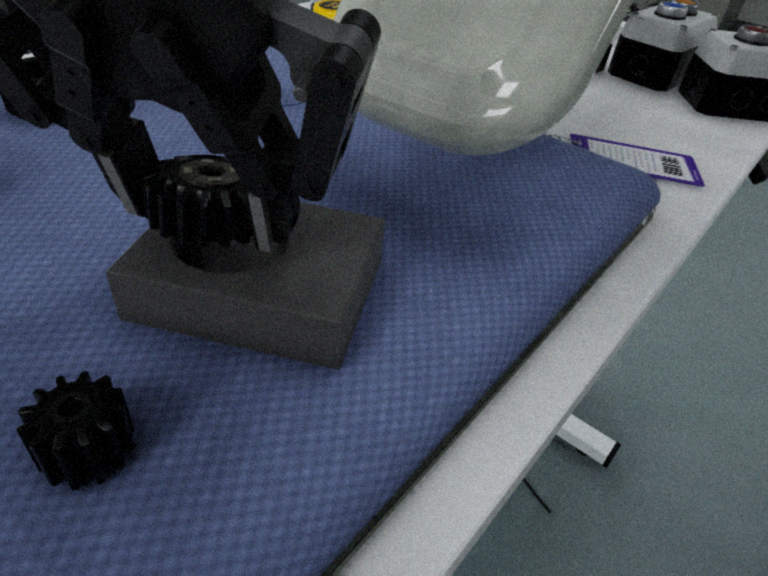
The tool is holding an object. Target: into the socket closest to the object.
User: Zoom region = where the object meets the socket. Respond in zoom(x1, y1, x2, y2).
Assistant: zoom(30, 90, 340, 400)
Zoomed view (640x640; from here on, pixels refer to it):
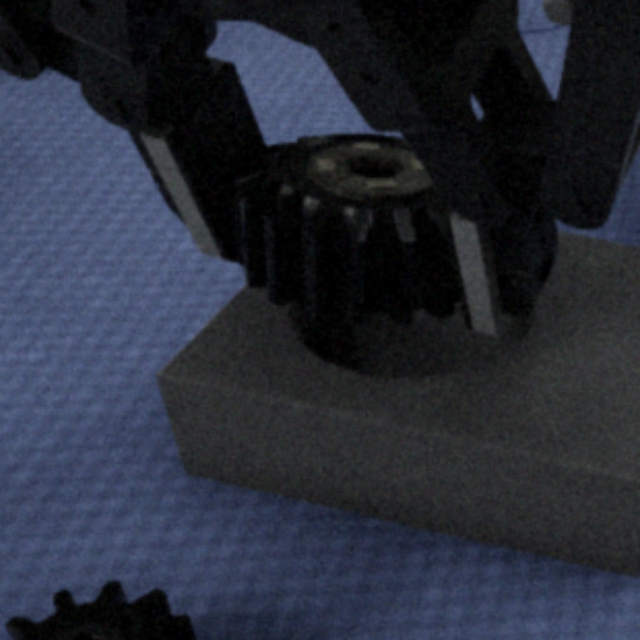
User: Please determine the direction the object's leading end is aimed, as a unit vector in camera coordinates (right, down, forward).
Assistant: [-0.18, 0.83, 0.54]
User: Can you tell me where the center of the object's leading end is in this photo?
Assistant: (372, 266)
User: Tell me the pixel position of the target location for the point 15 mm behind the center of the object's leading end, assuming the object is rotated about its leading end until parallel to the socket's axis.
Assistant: (364, 204)
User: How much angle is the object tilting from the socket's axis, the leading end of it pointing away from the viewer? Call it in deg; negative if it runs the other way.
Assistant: -5.7
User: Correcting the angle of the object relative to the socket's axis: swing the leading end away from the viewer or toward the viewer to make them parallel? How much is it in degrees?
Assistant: 5.7 deg away
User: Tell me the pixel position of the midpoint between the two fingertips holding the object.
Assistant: (370, 252)
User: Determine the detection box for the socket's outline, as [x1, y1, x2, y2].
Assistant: [288, 236, 539, 377]
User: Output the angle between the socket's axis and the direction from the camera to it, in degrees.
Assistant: 54.8
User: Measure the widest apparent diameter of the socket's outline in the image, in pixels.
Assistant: 252
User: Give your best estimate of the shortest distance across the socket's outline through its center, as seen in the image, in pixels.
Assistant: 141
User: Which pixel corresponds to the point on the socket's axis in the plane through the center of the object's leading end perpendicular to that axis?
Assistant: (413, 261)
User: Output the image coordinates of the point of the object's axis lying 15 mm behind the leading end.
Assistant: (373, 200)
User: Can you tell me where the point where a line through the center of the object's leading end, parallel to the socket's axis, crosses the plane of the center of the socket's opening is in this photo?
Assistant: (378, 306)
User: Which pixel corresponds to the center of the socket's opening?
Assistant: (417, 301)
